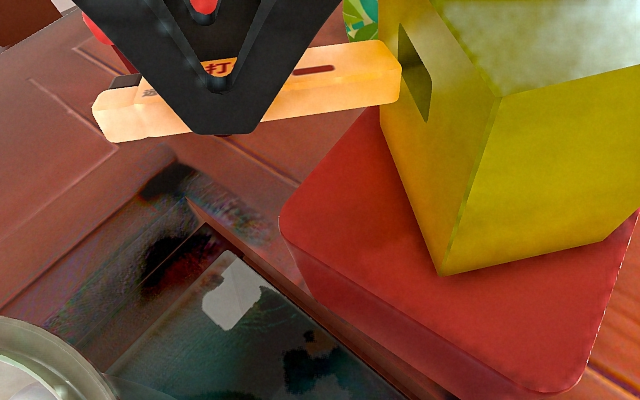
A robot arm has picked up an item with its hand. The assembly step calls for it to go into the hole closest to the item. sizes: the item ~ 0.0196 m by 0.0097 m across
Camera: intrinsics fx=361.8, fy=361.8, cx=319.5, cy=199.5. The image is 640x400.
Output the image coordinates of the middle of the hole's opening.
[412, 72]

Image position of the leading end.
[391, 68]

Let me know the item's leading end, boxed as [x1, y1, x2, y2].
[380, 37, 405, 103]

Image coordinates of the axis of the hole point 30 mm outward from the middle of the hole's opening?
[283, 103]

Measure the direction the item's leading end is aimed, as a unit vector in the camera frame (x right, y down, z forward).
[0.98, -0.16, 0.08]

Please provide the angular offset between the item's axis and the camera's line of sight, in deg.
72.1

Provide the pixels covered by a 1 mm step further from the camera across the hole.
1.3

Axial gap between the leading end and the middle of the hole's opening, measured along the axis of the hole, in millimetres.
1.1 mm

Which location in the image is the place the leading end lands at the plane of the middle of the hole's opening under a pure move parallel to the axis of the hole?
[395, 67]

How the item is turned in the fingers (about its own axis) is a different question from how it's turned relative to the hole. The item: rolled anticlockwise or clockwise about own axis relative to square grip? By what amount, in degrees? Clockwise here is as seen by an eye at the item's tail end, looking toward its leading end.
10.4° anticlockwise

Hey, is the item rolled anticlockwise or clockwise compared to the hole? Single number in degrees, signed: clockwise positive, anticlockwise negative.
-10.9

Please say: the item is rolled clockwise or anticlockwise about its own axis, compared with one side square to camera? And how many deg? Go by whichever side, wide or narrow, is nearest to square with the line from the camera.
26.2° clockwise

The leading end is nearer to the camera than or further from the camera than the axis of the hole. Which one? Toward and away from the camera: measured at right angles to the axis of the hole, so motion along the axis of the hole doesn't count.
further

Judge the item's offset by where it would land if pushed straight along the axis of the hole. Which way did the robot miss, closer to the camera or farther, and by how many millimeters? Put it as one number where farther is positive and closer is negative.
+14.9 mm

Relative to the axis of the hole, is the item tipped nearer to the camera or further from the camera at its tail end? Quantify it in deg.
4.8° nearer

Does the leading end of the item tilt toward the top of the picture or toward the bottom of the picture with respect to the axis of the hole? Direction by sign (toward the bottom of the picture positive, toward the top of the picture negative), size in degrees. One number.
+5.4

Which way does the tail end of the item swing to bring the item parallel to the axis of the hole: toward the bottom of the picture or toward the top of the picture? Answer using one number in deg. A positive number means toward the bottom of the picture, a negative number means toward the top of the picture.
+5.4
